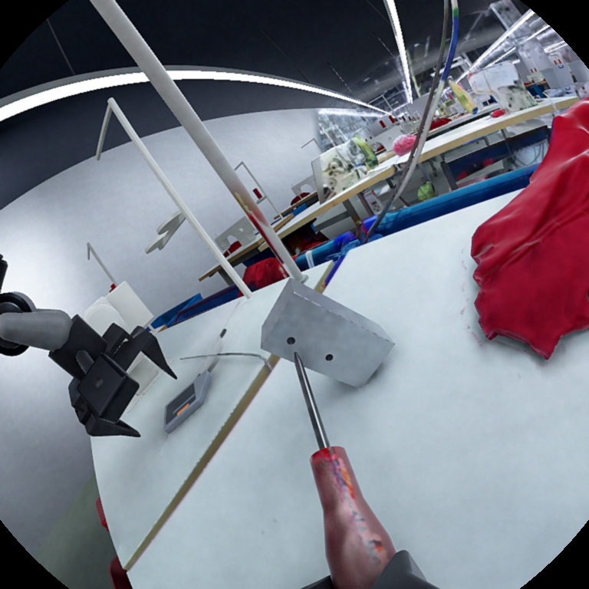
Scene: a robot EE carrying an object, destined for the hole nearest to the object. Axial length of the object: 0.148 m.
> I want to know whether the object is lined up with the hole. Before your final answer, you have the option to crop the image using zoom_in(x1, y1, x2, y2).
zoom_in(240, 320, 340, 420)
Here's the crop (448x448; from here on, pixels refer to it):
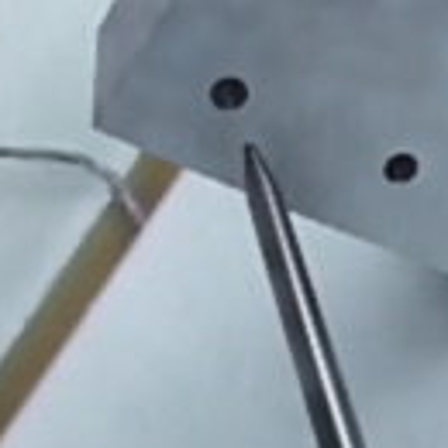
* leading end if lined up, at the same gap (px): (230, 101)
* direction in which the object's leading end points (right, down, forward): [-0.17, -0.38, 0.91]
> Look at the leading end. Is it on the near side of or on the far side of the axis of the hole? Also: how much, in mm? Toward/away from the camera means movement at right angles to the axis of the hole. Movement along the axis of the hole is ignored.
8 mm to the far side
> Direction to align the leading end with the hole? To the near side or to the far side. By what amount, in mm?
8 mm to the near side
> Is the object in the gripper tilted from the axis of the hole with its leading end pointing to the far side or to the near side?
near side
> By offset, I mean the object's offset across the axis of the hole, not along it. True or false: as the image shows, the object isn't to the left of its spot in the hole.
True
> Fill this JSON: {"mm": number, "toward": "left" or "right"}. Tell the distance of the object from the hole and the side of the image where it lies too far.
{"mm": 2, "toward": "right"}
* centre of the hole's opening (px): (229, 93)
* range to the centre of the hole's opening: 16.0 cm
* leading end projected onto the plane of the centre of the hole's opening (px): (247, 139)
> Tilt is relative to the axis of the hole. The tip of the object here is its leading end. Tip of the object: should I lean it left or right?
Right.
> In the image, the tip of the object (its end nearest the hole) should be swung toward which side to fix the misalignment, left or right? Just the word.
right
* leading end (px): (249, 148)
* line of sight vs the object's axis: 37°
